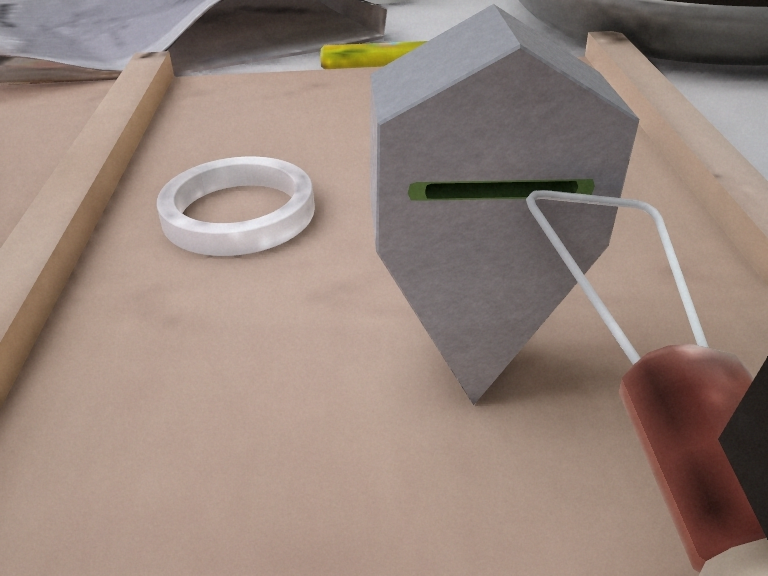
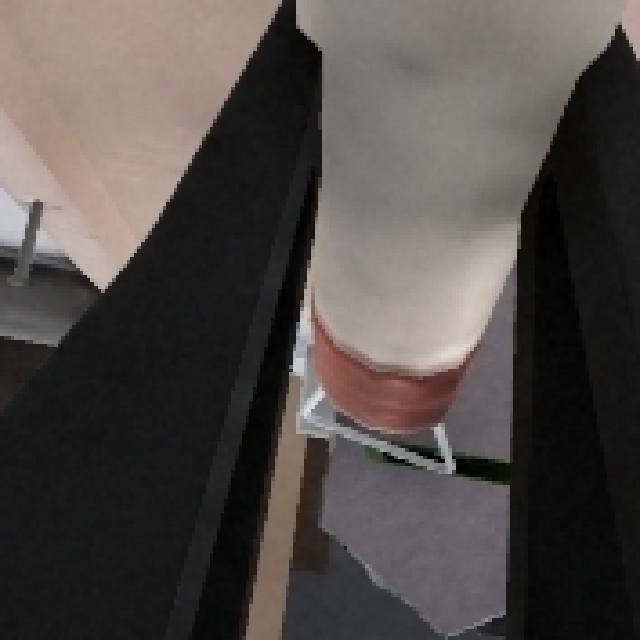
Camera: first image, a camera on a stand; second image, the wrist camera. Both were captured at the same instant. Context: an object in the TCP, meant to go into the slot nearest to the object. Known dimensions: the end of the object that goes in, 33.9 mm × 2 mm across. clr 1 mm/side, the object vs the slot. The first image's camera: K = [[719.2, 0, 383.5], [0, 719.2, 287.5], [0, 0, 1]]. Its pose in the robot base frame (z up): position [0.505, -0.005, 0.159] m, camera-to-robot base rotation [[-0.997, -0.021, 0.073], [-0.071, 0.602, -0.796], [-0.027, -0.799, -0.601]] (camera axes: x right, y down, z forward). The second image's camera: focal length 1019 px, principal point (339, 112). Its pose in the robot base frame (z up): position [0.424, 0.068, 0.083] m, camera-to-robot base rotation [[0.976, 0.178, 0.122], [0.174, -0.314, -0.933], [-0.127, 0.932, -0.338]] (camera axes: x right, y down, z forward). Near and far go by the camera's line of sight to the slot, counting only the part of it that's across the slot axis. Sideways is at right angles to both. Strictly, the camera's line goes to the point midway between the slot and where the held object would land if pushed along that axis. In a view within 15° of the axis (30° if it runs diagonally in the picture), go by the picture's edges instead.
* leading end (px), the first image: (589, 196)
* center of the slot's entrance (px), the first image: (501, 189)
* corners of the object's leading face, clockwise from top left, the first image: (532, 186), (646, 199), (642, 205), (529, 192)
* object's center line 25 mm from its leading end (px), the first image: (627, 272)
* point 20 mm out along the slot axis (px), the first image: (520, 236)
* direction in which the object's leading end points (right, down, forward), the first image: [-0.12, -0.72, 0.68]
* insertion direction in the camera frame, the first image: [-0.07, -0.60, 0.80]
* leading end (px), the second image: (375, 444)
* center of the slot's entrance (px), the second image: (467, 466)
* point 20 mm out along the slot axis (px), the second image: (483, 465)
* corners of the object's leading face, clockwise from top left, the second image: (312, 415), (442, 466), (440, 474), (309, 423)
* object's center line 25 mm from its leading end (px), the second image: (380, 417)
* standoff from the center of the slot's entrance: 2.2 mm
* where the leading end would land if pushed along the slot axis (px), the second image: (374, 444)
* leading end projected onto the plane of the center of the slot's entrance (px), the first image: (586, 191)

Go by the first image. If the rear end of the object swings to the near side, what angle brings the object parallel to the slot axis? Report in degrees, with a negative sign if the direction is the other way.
9.9

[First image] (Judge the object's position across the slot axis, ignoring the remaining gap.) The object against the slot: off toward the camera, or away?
away

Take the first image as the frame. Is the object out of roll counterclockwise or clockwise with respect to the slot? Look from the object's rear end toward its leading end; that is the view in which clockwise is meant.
clockwise

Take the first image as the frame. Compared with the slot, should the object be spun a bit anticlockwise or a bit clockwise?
anticlockwise

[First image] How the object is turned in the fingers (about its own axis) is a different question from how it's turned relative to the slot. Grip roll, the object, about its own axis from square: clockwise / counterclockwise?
clockwise

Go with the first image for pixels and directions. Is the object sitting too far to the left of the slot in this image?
No
